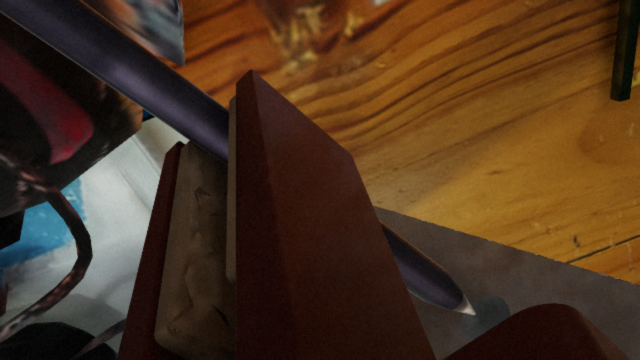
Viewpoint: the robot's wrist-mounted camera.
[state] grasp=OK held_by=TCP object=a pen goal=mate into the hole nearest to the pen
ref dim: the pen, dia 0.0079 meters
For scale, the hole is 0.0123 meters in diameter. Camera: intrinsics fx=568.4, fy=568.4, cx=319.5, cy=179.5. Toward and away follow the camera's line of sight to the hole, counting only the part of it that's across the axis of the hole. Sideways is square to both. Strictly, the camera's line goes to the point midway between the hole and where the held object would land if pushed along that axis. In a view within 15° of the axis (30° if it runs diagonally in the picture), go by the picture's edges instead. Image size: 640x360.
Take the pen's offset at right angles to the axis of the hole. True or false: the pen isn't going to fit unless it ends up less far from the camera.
True
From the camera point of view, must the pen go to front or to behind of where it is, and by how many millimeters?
To front, 2 mm
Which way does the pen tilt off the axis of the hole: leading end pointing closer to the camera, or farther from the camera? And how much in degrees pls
3.7° farther
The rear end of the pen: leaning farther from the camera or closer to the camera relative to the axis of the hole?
closer
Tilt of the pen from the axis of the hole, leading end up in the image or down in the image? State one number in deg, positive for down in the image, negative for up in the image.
-2.2
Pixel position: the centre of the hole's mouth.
[485, 320]
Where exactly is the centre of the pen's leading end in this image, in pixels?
[474, 313]
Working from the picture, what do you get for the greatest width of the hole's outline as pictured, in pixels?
54
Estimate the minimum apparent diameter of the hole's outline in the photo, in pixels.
44
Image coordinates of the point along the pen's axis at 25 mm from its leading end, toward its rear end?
[408, 266]
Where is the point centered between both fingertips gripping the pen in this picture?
[261, 158]
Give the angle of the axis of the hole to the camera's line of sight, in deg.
40.3
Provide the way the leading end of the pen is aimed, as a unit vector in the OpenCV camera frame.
[0.68, 0.50, 0.54]
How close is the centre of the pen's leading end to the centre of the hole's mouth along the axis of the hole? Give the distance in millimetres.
2 mm
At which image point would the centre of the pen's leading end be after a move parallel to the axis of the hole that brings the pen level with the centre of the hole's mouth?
[479, 317]
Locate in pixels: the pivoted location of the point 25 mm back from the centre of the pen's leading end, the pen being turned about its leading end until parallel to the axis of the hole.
[407, 259]
